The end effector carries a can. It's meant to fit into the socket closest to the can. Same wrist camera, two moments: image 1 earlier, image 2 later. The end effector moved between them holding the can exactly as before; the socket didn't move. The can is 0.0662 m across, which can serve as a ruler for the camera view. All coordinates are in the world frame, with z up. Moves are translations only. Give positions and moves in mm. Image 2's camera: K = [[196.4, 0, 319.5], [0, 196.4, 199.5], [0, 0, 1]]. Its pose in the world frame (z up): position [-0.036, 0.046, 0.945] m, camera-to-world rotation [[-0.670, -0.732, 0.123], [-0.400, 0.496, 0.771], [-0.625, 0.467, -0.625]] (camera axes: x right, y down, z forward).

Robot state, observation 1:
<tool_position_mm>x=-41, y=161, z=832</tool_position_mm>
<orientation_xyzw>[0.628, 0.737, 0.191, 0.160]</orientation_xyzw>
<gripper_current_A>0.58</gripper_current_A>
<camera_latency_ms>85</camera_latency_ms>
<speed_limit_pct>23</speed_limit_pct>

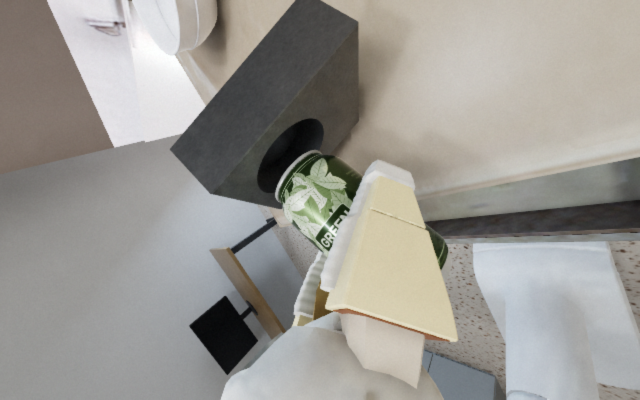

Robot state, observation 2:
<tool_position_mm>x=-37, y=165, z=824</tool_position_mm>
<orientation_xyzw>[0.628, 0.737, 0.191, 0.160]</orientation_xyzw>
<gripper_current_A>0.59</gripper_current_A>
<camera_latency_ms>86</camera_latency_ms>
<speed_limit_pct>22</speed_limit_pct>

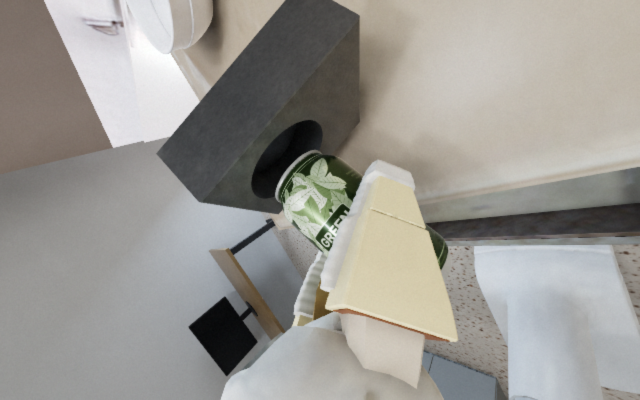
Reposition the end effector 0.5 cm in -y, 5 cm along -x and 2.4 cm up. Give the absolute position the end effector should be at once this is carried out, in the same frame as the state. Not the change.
x=-87, y=160, z=848

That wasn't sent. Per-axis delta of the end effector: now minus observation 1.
x=4, y=4, z=-8
